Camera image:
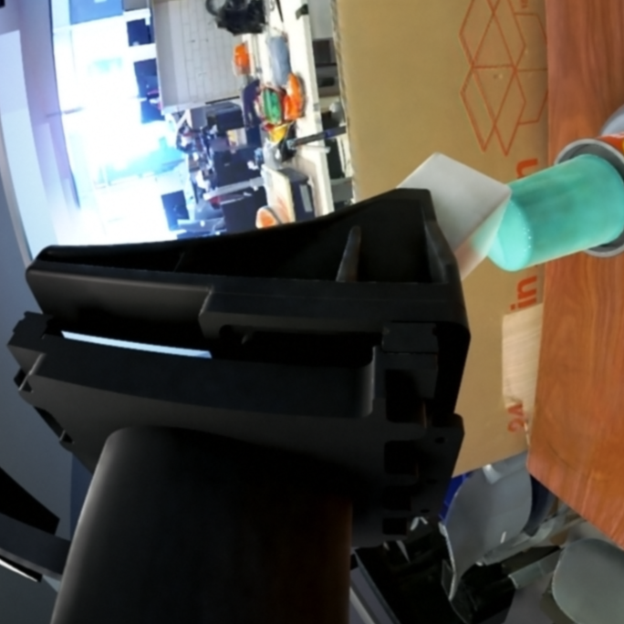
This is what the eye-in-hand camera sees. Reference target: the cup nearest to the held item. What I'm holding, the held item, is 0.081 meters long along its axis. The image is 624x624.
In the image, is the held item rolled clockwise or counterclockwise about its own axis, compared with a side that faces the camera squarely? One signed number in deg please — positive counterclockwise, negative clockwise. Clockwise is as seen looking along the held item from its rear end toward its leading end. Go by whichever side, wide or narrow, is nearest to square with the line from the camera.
23

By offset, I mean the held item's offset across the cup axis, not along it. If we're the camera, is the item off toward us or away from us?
toward us

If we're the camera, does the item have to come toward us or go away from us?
away from us

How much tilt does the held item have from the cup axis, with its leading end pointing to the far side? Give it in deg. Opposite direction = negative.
20

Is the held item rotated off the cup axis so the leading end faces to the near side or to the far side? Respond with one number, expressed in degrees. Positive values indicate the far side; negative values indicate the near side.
20

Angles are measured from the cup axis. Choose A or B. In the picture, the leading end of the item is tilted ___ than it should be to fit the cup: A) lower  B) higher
B

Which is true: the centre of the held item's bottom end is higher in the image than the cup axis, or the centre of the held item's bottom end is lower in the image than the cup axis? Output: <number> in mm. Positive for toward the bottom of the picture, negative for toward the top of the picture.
-16

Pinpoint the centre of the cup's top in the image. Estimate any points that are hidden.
x=500, y=231

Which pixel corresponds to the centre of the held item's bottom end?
x=462, y=204

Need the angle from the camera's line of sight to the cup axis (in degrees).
52°

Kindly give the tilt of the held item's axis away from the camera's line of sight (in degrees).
38°

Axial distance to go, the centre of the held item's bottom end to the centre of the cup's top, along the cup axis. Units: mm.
22 mm

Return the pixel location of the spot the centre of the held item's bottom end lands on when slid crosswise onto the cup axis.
x=462, y=243

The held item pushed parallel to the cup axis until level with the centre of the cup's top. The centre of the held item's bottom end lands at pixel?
x=502, y=193
